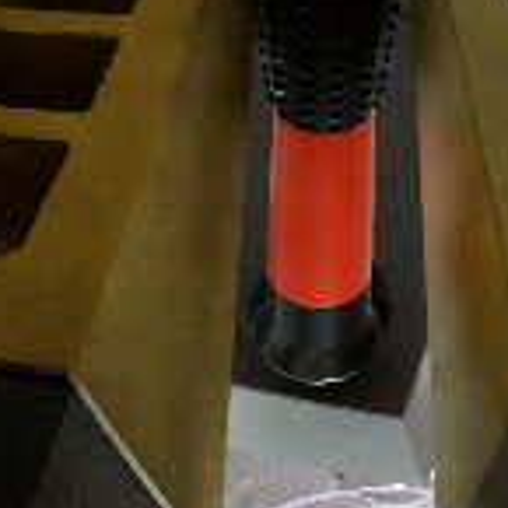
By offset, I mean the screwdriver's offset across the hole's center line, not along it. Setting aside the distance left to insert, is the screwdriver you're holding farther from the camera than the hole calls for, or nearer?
Nearer
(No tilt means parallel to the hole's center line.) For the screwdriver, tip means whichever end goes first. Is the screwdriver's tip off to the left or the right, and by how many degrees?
The left, 10.5°
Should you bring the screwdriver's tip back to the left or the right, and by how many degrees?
The right, 10.5°
